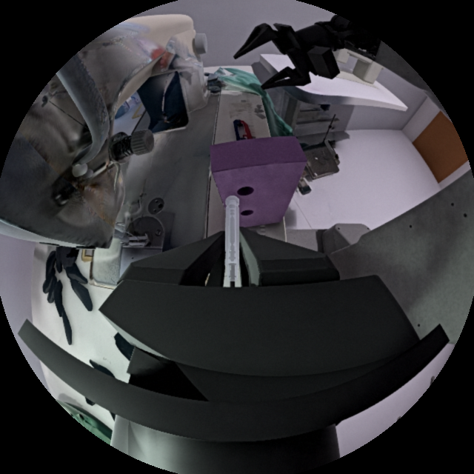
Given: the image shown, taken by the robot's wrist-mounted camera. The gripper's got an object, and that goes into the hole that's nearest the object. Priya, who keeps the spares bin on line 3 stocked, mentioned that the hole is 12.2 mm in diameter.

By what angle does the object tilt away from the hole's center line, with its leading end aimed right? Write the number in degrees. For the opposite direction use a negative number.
6.9
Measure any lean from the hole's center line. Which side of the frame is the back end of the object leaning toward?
Left
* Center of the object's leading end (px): [232, 198]
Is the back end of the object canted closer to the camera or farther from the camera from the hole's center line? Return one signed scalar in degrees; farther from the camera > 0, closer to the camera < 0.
-2.0
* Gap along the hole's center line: 1.7 mm
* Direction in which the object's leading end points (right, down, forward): [-0.01, -0.95, 0.30]
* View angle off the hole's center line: 59.0°
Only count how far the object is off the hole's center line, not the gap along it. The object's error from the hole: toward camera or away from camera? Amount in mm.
Away from camera, 4.0 mm.
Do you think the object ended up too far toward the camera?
No
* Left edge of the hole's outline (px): [237, 192]
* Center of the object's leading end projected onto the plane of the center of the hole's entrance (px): [232, 196]
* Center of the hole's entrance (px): [245, 191]
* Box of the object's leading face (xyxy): [226, 194, 238, 201]
